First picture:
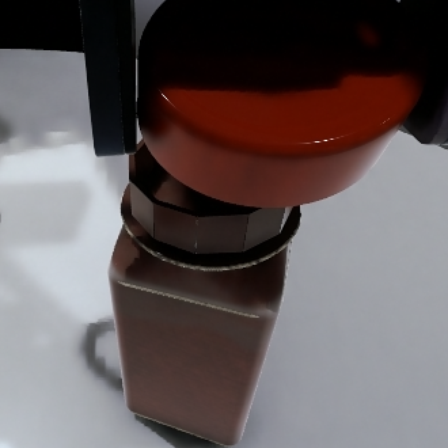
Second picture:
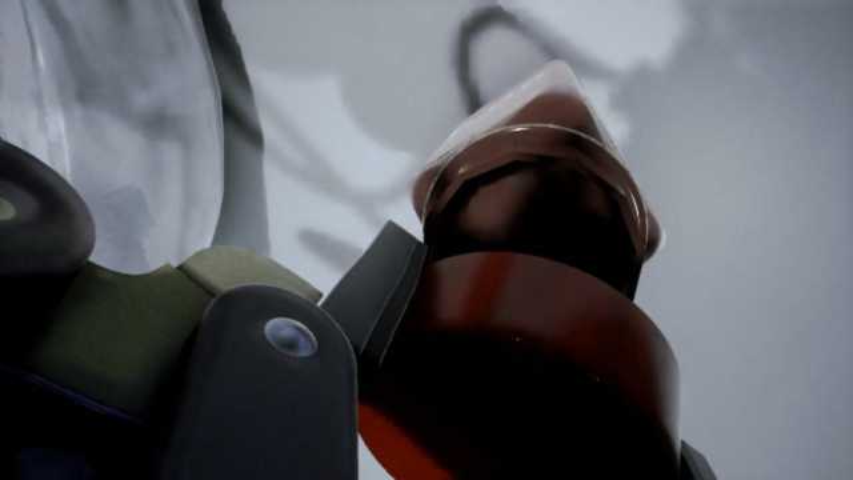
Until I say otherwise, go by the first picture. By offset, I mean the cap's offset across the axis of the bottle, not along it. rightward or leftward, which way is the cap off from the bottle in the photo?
rightward

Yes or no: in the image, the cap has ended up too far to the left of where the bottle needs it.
No

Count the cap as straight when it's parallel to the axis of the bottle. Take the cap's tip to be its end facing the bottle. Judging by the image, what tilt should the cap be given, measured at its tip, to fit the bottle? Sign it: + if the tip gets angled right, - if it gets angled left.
4°

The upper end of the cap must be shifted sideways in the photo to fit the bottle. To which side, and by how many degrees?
Left, 4°

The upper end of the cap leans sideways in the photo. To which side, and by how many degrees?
Right, 4°

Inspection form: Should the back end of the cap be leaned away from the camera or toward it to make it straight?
The back end should be leaned 16° away from the camera.

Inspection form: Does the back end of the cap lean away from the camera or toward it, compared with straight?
The back end leans 16° toward the camera.

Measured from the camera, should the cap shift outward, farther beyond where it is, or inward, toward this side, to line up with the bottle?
Outward
